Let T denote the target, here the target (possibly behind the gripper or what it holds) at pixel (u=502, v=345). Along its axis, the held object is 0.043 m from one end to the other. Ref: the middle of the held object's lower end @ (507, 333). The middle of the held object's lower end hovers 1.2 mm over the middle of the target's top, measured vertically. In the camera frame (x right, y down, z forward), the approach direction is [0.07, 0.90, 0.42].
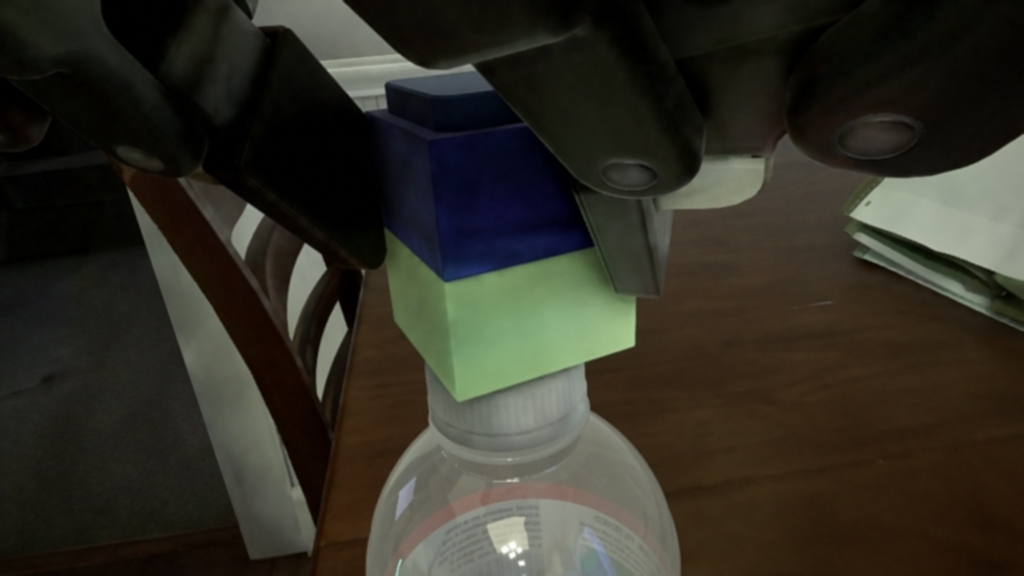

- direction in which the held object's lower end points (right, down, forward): [0.06, 0.91, 0.40]
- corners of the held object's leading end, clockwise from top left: (393, 321), (543, 282), (636, 347), (457, 404)
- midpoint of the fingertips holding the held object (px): (507, 230)
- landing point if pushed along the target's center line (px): (508, 339)
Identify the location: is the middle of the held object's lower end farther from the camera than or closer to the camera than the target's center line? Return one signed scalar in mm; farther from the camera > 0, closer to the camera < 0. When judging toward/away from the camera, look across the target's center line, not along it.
2
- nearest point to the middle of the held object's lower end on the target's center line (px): (502, 339)
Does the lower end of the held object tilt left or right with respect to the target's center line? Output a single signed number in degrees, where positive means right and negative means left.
-1
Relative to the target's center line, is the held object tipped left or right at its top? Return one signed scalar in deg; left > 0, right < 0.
-1
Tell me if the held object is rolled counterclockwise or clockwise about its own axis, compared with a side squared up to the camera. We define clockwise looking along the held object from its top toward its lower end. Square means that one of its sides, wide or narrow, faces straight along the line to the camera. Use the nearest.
counterclockwise
